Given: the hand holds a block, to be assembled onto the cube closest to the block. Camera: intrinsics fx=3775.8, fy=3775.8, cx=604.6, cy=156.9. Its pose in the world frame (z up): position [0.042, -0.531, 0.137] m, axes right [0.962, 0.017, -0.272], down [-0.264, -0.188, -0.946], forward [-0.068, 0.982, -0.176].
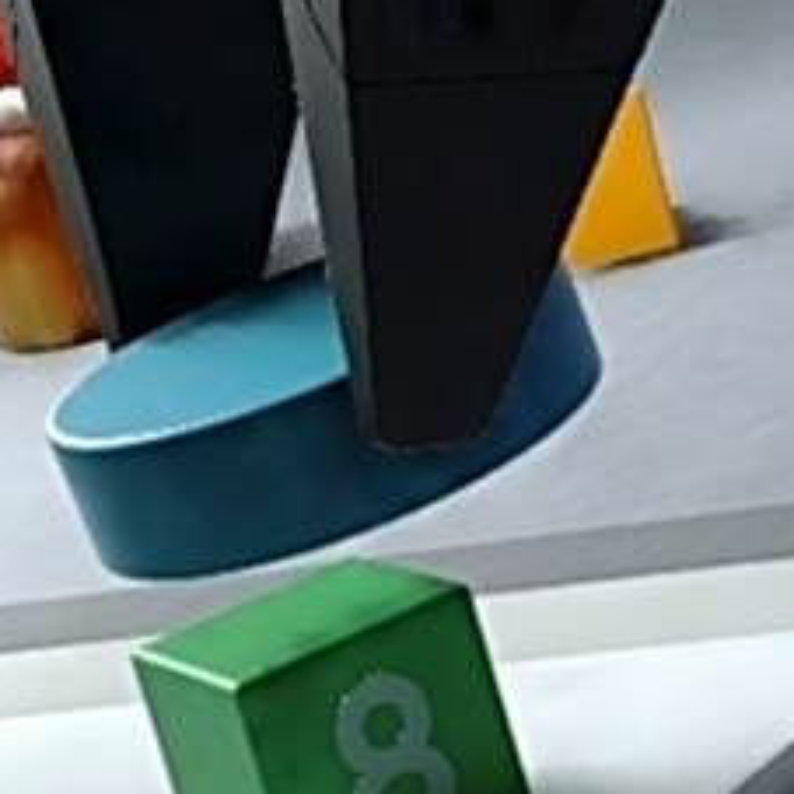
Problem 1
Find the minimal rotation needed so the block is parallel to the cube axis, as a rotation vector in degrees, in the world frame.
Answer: [-2, 4, 0]
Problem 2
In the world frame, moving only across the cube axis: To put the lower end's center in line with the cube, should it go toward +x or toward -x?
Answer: -x
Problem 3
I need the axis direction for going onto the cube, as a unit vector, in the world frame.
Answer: [0.00, 0.00, -1.00]
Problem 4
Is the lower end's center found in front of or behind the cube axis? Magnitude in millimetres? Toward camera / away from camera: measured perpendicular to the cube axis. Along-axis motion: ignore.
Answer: 13 mm in front
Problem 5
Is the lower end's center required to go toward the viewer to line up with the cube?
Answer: No
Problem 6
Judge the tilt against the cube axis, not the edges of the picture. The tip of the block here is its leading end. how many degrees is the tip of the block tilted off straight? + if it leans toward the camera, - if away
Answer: -2°
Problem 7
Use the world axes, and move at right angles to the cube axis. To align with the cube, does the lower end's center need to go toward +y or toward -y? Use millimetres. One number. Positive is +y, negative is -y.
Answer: +12
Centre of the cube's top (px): (295, 616)
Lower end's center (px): (352, 460)
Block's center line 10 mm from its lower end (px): (315, 365)
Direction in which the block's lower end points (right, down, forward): [0.34, 0.92, 0.21]
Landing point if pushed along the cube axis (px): (401, 621)
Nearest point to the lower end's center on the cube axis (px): (247, 460)
